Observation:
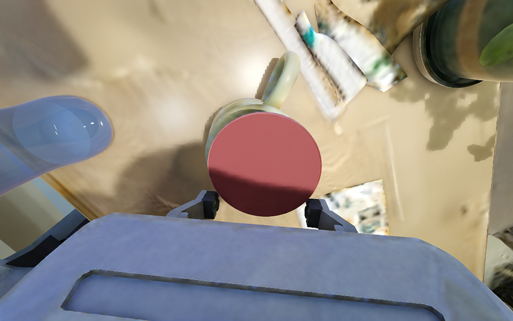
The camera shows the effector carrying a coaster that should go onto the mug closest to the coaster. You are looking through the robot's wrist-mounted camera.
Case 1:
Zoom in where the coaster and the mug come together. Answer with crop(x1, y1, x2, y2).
crop(130, 50, 350, 270)
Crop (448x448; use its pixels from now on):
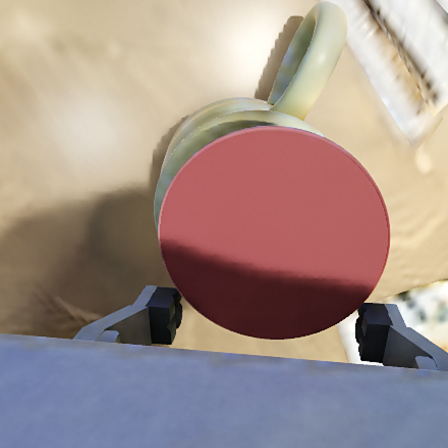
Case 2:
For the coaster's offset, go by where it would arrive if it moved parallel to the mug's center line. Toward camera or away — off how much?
3.8 mm toward the camera.
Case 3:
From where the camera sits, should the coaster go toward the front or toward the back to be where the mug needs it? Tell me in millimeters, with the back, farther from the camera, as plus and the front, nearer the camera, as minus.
+3.8 mm
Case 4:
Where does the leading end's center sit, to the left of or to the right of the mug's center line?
Right
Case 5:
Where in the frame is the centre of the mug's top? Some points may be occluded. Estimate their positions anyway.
(258, 219)
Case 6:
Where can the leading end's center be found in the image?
(271, 241)
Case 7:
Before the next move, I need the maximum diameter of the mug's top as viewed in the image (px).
195 px
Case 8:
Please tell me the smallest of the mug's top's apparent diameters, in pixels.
178 px
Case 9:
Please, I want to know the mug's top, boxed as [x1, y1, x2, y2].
[159, 118, 351, 301]
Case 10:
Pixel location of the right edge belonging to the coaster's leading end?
(385, 209)
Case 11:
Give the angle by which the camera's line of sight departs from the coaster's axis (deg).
25°
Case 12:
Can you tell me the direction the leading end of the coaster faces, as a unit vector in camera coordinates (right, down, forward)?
[0.08, -0.38, 0.92]
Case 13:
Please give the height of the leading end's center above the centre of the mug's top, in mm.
35.6 mm
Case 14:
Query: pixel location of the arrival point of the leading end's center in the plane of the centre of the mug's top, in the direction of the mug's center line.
(259, 210)
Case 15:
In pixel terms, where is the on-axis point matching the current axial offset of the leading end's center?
(269, 251)
